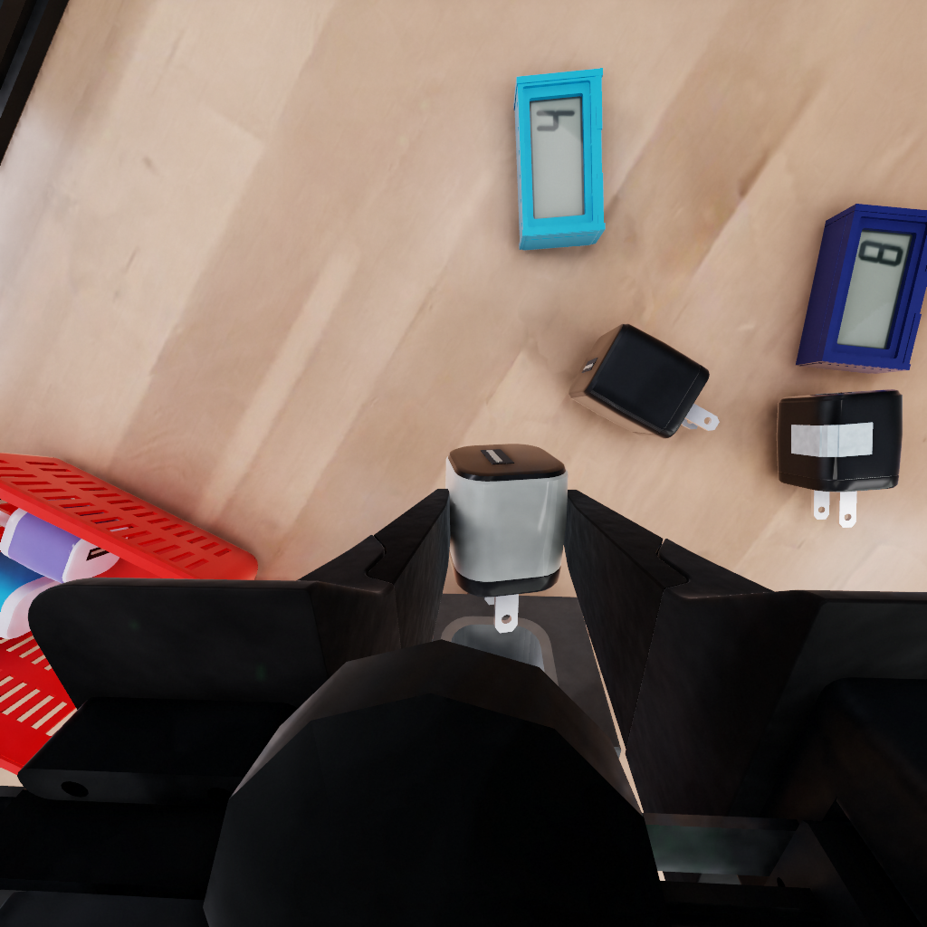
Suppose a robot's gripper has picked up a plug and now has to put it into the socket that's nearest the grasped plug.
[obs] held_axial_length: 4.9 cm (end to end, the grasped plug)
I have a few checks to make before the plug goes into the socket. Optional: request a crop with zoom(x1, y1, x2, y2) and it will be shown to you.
zoom(250, 360, 760, 870)
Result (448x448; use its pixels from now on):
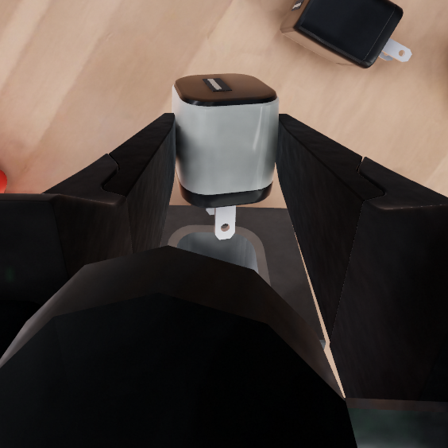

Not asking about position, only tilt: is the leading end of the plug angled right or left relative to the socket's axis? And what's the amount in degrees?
Right, 1°

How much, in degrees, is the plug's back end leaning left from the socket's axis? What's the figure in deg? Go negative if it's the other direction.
1

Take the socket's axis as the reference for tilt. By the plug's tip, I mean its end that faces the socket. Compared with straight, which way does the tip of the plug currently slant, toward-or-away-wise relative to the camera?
Toward the camera

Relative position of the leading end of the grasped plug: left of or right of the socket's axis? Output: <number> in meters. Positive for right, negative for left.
0.0004

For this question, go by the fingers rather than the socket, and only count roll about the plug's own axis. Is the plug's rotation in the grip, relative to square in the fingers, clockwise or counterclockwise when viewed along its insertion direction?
Counterclockwise

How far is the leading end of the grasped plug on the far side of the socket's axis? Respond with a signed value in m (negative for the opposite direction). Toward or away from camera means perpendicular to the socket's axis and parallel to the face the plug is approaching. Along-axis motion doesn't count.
-0.0055

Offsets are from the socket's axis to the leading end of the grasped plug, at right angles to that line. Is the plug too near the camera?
Yes

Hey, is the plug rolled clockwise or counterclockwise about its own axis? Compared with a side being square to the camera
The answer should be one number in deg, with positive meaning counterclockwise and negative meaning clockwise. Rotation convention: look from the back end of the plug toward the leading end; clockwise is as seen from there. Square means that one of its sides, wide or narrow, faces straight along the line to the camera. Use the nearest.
16

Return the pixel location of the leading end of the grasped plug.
[219, 224]

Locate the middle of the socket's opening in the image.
[216, 266]

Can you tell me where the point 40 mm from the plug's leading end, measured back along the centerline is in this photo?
[222, 113]

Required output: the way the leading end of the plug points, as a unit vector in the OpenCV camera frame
[0.00, 0.96, 0.29]

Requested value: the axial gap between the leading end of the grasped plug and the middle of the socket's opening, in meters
0.0284 m

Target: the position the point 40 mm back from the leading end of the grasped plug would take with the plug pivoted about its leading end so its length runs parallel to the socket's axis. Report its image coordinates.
[224, 123]

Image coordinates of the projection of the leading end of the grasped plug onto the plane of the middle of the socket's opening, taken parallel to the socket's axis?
[216, 280]
